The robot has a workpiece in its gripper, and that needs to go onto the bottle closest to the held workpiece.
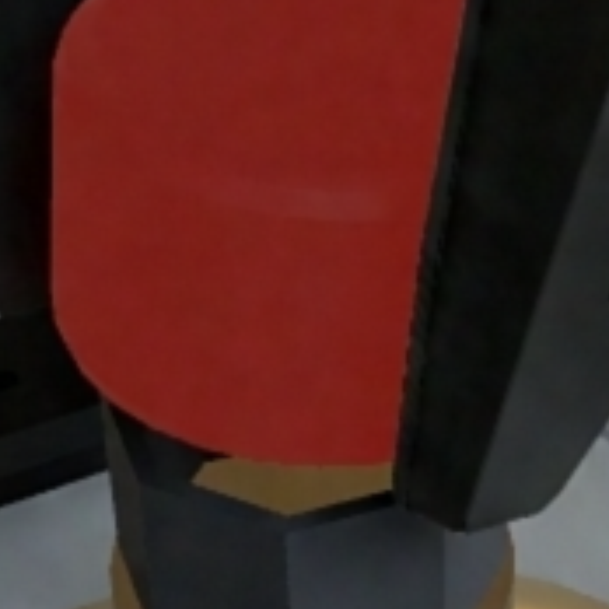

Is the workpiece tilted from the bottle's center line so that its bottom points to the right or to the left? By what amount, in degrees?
left, 6 degrees
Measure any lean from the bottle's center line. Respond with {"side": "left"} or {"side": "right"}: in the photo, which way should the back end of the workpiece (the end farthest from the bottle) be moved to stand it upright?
{"side": "left"}
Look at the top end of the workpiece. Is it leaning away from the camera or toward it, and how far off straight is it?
Away from the camera, 7 degrees
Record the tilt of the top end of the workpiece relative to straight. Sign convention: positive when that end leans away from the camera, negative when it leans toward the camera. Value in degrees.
7°
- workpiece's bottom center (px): (308, 325)
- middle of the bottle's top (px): (303, 382)
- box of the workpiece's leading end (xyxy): [57, 194, 554, 477]
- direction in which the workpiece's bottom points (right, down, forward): [-0.12, 0.81, 0.58]
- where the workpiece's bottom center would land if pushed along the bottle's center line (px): (311, 384)
